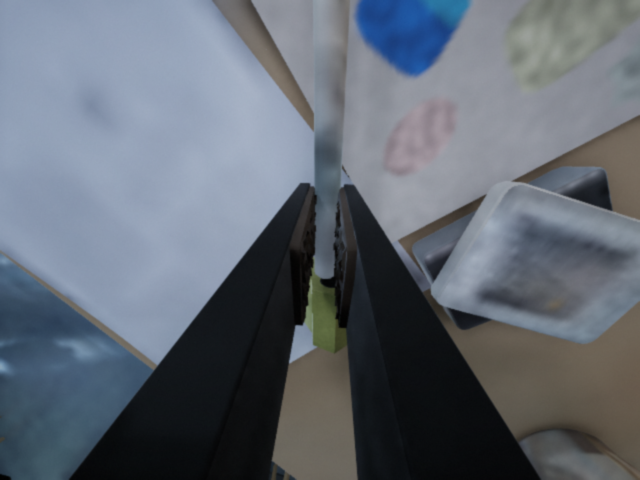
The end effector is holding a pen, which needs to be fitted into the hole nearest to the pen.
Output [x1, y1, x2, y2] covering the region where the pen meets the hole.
[270, 210, 390, 330]
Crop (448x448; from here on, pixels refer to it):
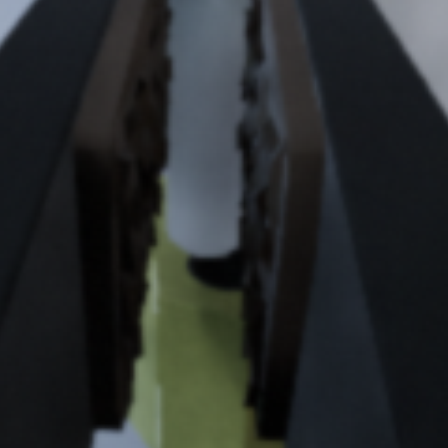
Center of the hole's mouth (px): [233, 263]
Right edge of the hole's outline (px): [277, 264]
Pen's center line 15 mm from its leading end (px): [209, 134]
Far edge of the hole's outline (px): [233, 240]
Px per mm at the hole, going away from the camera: 4.5
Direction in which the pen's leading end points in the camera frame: [-0.01, 0.92, 0.39]
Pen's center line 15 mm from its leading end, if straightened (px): [209, 132]
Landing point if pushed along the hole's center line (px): [207, 262]
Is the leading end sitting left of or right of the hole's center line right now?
Left
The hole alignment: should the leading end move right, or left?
Right
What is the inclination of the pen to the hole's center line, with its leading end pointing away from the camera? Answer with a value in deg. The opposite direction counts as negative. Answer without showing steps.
2
